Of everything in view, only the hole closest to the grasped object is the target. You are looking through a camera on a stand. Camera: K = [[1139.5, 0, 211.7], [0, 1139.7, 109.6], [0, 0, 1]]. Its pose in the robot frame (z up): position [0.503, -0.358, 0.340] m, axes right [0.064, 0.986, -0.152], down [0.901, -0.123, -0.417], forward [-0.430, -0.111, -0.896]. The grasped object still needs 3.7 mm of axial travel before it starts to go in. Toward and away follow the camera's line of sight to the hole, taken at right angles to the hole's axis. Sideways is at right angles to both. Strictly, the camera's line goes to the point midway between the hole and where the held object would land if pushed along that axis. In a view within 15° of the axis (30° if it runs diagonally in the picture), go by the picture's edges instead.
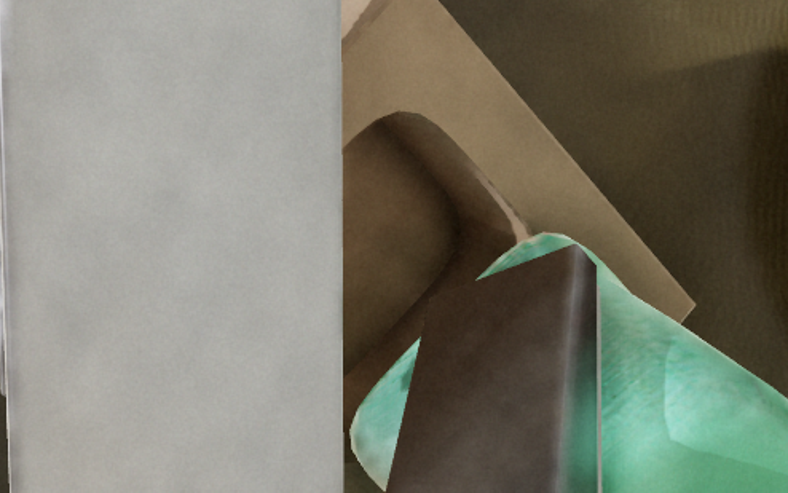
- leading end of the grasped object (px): (514, 398)
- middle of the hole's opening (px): (381, 293)
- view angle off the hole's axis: 33°
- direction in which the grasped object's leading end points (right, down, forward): [-0.27, -0.23, 0.94]
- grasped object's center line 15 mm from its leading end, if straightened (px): (577, 437)
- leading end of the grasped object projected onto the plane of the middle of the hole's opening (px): (500, 389)

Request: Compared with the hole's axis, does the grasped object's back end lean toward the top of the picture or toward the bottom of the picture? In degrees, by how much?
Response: down, 7°

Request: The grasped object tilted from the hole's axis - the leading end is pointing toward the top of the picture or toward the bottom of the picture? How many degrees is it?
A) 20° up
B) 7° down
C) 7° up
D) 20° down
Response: C

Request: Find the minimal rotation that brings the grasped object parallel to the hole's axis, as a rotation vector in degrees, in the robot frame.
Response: [-3, -4, 4]

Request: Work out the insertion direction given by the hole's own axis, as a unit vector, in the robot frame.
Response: [-0.54, -0.42, -0.73]

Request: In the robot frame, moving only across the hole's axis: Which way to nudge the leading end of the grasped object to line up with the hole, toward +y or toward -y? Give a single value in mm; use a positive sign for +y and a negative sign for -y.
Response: -17

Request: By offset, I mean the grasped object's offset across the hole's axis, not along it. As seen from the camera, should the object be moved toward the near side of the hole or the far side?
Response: near
